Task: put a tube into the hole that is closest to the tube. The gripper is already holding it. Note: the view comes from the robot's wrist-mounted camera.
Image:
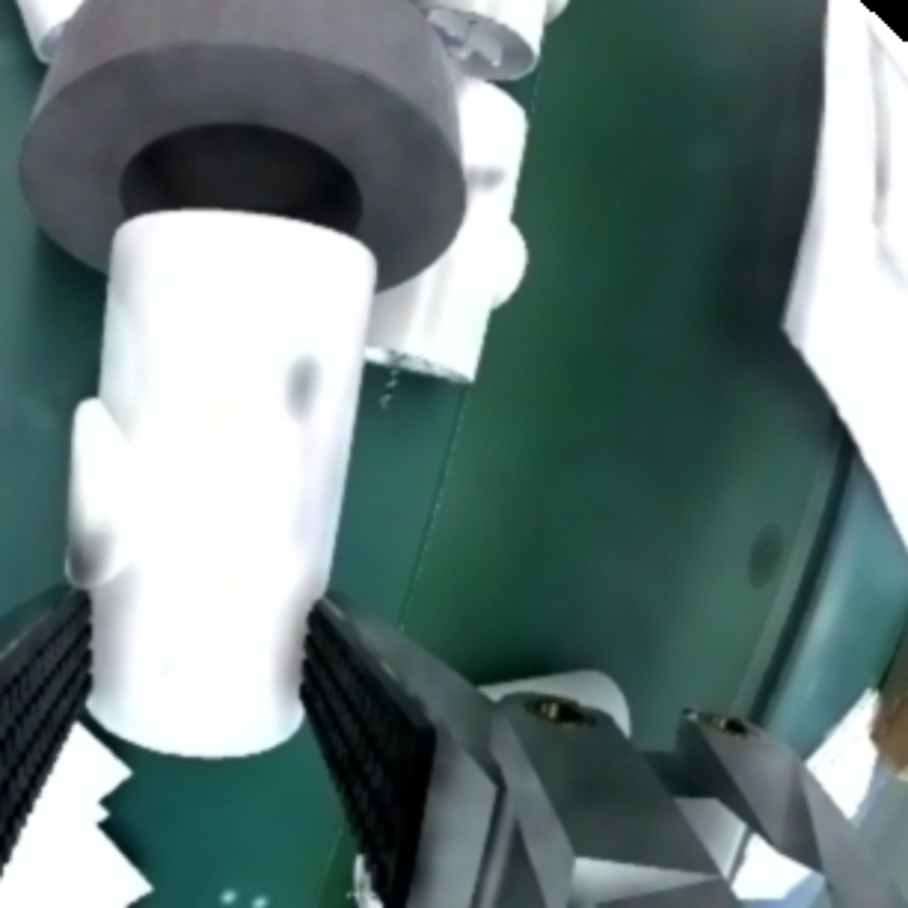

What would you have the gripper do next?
Swing the tube's back end 27 degrees toward the camera, pivoting on its leading end. Shift the tube 2 mm left and 8 mm away from the camera. Then slide it straight in.
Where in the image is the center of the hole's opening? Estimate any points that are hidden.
(240, 203)
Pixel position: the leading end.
(247, 235)
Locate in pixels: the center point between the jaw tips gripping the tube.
(196, 642)
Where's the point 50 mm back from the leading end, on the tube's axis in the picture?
(216, 500)
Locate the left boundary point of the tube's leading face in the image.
(120, 226)
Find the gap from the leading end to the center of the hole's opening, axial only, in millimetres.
14 mm
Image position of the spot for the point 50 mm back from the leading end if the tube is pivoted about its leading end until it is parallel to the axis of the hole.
(220, 493)
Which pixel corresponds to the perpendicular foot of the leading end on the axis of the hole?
(233, 258)
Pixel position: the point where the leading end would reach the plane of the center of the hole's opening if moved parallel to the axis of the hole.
(253, 179)
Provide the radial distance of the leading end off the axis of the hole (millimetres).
8 mm
